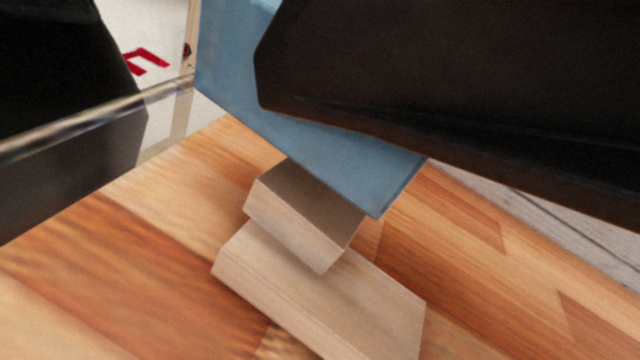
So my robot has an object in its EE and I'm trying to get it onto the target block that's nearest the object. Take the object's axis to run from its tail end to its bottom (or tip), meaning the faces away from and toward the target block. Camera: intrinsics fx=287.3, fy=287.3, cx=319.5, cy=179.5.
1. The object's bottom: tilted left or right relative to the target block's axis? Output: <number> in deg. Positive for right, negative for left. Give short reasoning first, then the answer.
Bottom at [306, 133]
10 mm back along its center line: [318, 103]
If it were straight, that would be at [320, 105]
The difference has a component of 3.0 px left
At about 3.79 px/mm, that's 3.0 / 3.79 = 0.8 mm
Its tail end leans asin(0.8 / 10) = 5° that way, so its bottom points right
So: 5

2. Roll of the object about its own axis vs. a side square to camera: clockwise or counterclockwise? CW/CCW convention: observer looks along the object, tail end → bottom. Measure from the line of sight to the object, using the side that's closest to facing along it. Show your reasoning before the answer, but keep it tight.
Across its bottom, its midline runs from [229, 79] to [395, 196]
Square to the camera, that would run from [204, 90] to [400, 173]
So it's rolled about 22° clockwise
So: Clockwise

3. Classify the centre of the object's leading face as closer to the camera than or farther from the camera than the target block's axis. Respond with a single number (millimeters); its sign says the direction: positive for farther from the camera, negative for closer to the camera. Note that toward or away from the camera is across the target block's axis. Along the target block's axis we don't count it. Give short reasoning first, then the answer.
Bottom at [306, 133], target block at [324, 187]
Gap along the axis ≈ 8.7 mm
Pushed straight on, it lands at [295, 155]
Its miss has a component of 12.6 px farther from the camera
Scale that way ≈ 2.07 px/mm
Offset = 12.6 / 2.07 = 6.1 mm
So: 6.1

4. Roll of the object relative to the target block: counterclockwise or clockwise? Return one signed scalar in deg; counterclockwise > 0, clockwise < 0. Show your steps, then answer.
Across its bottom, its midline runs from [229, 79] to [395, 196]
Matched to the target block, that would run from [226, 80] to [396, 193]
So it's rolled about 2° clockwise
So: -2

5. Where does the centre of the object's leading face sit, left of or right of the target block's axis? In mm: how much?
Left, 12.6 mm

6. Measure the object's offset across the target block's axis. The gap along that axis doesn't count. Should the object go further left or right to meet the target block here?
right
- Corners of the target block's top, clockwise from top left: [253, 177], [310, 139], [381, 195], [345, 252]
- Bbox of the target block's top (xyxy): [253, 139, 381, 252]
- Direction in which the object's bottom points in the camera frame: [-0.35, 0.69, 0.63]
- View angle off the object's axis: 58°
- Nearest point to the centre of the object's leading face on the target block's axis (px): [338, 166]
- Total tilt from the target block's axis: 5°
